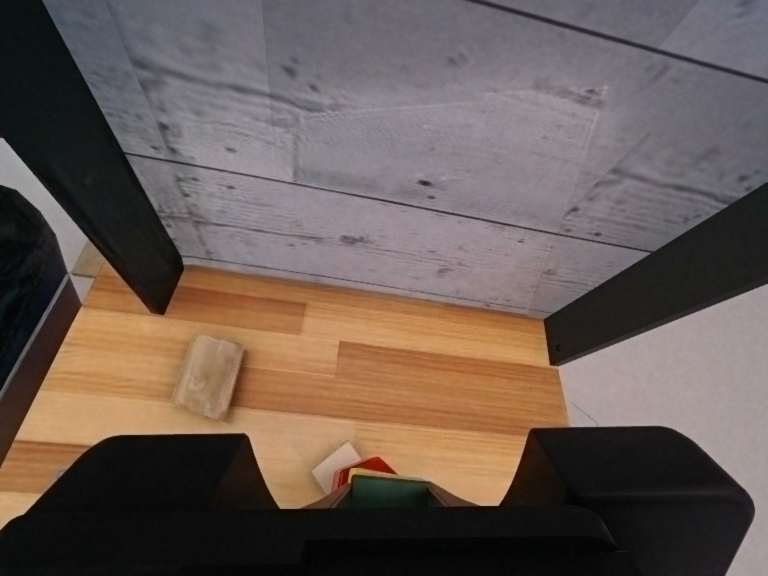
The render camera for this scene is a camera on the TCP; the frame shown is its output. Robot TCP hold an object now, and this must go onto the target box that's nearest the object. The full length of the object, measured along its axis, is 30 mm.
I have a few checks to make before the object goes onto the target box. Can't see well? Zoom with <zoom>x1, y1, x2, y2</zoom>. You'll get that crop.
<zoom>290, 396, 470, 576</zoom>
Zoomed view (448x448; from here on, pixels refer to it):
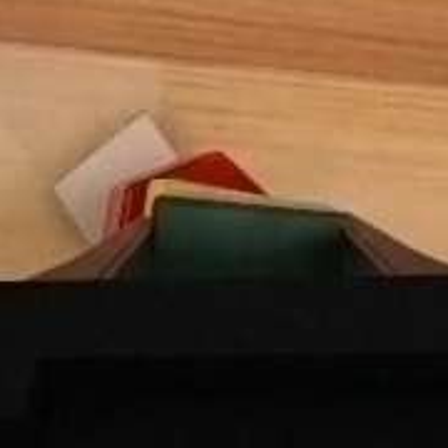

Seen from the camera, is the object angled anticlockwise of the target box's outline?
Yes

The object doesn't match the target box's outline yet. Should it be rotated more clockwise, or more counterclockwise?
It should be rotated more clockwise.

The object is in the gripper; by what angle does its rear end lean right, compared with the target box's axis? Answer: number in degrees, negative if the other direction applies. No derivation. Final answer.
-12

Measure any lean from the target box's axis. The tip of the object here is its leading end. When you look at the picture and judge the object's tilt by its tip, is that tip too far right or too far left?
The tip is too far right.
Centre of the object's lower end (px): [242, 290]
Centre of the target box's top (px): [230, 282]
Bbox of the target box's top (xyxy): [135, 178, 316, 393]
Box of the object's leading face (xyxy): [146, 187, 332, 402]
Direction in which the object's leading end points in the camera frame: [0.00, 0.42, 0.91]
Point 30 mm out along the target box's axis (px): [269, 302]

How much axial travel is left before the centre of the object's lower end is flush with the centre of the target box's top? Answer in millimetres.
Hard to tell from nearly end-on: roughly 0 to 17 mm. A side view would settle it.
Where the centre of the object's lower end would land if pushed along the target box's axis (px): [229, 283]
